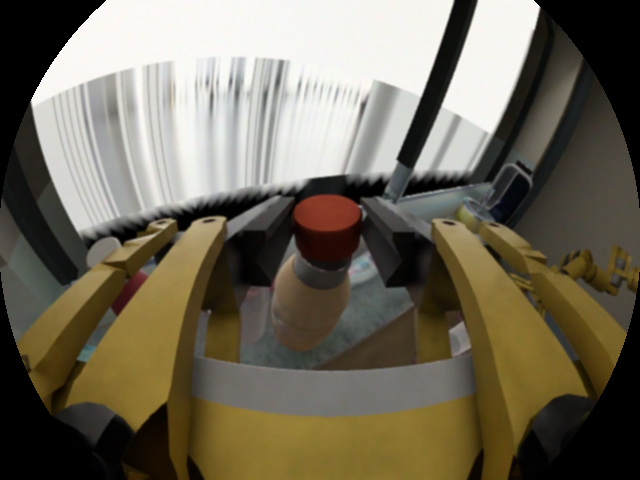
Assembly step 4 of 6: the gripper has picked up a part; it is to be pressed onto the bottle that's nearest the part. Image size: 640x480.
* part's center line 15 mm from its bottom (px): (327, 217)

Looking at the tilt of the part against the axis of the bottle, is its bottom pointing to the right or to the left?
right

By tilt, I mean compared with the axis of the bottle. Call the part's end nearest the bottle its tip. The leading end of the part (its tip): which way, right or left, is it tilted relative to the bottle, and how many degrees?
Right, 14.6°
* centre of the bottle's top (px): (325, 249)
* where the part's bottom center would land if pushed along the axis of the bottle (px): (325, 245)
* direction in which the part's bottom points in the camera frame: [0.03, 0.76, 0.65]
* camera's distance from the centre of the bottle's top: 13.7 cm
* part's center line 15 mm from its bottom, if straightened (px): (333, 219)

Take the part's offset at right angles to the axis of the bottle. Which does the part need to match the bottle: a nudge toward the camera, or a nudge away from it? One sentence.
It needs a nudge toward the camera.

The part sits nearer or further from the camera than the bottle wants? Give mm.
Further, 4 mm.
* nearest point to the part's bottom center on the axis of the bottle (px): (328, 242)
